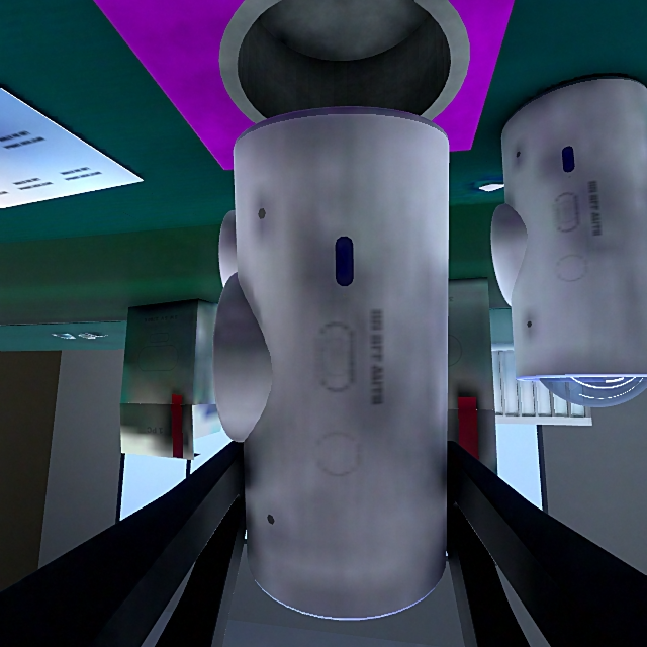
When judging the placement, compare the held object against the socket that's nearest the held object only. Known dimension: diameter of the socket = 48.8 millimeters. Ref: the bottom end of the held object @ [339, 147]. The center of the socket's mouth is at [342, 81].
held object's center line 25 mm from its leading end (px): [341, 257]
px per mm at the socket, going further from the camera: 3.1
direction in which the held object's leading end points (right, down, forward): [-0.02, -1.00, -0.08]
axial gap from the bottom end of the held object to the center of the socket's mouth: 16.9 mm
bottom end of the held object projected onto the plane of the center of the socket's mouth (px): [340, 80]
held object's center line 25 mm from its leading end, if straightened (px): [339, 252]
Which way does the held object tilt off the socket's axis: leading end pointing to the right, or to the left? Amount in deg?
0.9° left
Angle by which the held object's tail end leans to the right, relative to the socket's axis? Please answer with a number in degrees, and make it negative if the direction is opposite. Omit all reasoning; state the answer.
0.9
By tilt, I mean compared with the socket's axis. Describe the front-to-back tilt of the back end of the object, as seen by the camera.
Leaning away from the camera
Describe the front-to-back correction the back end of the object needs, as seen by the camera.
Leaning toward the camera
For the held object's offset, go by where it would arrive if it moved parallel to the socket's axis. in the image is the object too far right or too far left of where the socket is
too far left
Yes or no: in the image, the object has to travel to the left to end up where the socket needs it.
No
